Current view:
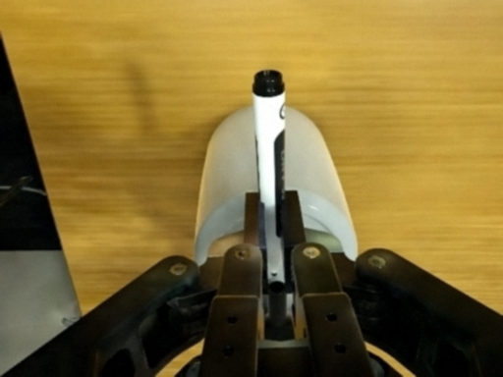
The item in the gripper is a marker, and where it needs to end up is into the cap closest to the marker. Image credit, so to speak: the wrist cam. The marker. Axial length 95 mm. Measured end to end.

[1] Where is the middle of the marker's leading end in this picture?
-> x=274, y=276
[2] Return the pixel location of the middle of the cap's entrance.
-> x=276, y=287
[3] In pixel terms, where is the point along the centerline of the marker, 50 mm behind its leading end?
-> x=271, y=189
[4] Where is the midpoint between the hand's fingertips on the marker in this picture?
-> x=272, y=213
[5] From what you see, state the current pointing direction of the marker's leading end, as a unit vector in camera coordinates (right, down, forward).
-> [0.05, 0.80, 0.60]
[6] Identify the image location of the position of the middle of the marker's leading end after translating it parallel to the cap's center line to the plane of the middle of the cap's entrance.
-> x=275, y=299
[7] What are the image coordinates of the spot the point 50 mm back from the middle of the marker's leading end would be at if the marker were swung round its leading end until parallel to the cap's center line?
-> x=269, y=179
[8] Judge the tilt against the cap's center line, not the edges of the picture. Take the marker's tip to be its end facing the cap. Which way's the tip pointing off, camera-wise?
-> Away from the camera.
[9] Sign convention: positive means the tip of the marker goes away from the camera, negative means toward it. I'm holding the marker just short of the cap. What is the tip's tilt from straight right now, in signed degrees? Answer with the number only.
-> 9
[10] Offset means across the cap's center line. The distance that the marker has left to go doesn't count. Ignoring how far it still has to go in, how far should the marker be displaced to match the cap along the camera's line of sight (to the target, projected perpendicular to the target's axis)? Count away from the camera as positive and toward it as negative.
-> +8 mm
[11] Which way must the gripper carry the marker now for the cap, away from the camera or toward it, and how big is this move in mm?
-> Away from the camera, 8 mm.
